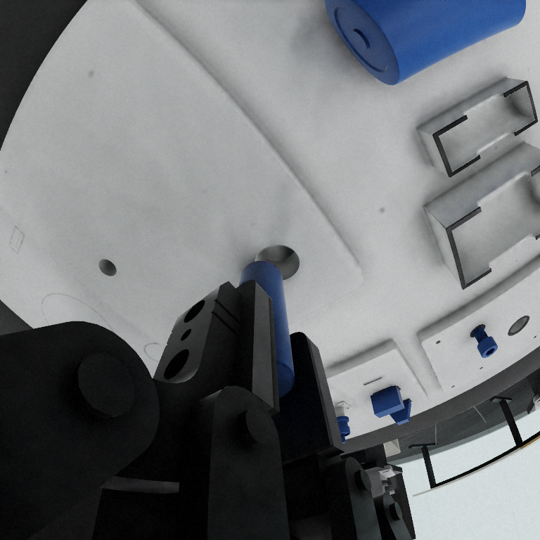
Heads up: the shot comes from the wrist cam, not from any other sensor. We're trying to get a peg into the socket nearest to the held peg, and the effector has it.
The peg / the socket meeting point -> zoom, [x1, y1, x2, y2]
[180, 200, 320, 340]
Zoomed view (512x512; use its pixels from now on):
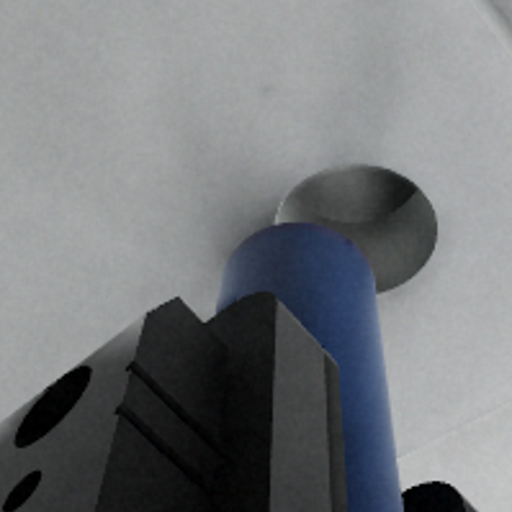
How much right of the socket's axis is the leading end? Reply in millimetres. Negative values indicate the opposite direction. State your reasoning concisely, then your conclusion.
Leading end at (297, 290), socket at (355, 234)
Gap along the axis ≈ 4.4 mm
Pushed straight in, it lands at (298, 263)
Its miss has a component of 57.3 px left
Scale that way ≈ 9.54 px/mm
Offset = 57.3 / 9.54 = 6.0 mm
Answer: -6.0
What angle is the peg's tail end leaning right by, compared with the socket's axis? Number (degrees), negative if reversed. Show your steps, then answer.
Leading end at (297, 290)
10 mm back along its center line: (296, 340)
If it were straight, that would be at (295, 356)
The difference has a component of 1.9 px right
At about 10.57 px/mm, that's 1.9 / 10.57 = 0.2 mm
Its tail end leans asin(0.2 / 10) = 1° that way, so its leading end points left
Answer: 1
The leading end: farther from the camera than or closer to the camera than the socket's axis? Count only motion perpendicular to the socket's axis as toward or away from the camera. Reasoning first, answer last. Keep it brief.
Leading end at (297, 290), socket at (355, 234)
Gap along the axis ≈ 4.4 mm
Pushed straight in, it lands at (298, 263)
Its miss has a component of 30.0 px farther from the camera
Scale that way ≈ 7.59 px/mm
Offset = 30.0 / 7.59 = 4.0 mm
Answer: Farther
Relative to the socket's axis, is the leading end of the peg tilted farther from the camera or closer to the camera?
Farther
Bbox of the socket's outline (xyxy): [274, 165, 436, 296]
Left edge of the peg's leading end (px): (220, 290)
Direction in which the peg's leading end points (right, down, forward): [-0.02, -0.45, 0.89]
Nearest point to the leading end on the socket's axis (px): (356, 259)
